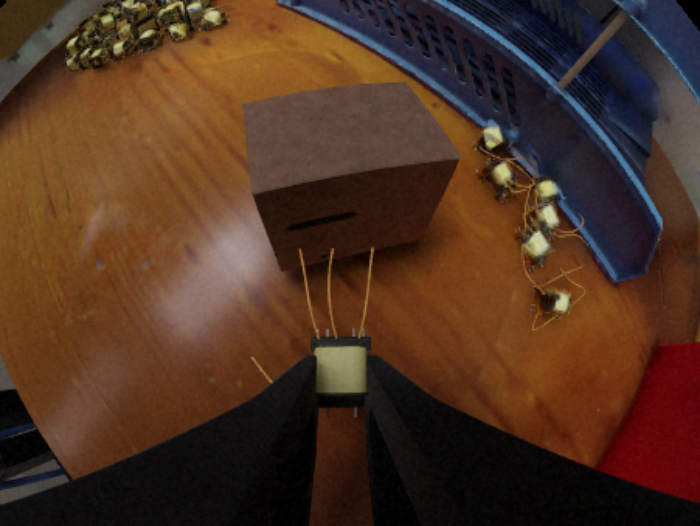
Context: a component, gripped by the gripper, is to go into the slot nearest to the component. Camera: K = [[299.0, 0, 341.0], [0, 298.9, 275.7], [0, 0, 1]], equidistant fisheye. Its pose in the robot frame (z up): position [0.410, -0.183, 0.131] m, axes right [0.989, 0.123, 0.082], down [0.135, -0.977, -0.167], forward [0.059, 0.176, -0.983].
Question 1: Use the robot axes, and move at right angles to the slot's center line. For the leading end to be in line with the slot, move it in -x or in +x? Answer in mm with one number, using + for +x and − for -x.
-1.8
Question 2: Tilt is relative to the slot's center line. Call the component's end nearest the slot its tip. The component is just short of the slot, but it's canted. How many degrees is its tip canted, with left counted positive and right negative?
-15°
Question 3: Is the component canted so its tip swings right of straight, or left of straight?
Right
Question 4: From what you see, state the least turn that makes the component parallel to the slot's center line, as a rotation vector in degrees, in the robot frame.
[-3, 3, 14]
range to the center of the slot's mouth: 9.5 cm
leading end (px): (336, 248)
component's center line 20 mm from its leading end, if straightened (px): (354, 310)
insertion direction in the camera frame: [-0.26, -0.89, 0.38]
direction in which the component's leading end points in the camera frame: [-0.01, -0.93, 0.37]
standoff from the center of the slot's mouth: 10.7 mm
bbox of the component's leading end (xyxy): [300, 246, 372, 249]
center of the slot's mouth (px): (321, 221)
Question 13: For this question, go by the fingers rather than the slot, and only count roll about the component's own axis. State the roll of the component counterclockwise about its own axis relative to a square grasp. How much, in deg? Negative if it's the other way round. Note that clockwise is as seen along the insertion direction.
2
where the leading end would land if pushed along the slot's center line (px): (327, 219)
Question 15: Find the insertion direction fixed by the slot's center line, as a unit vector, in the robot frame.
[-0.36, 0.90, -0.24]
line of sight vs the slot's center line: 57 degrees
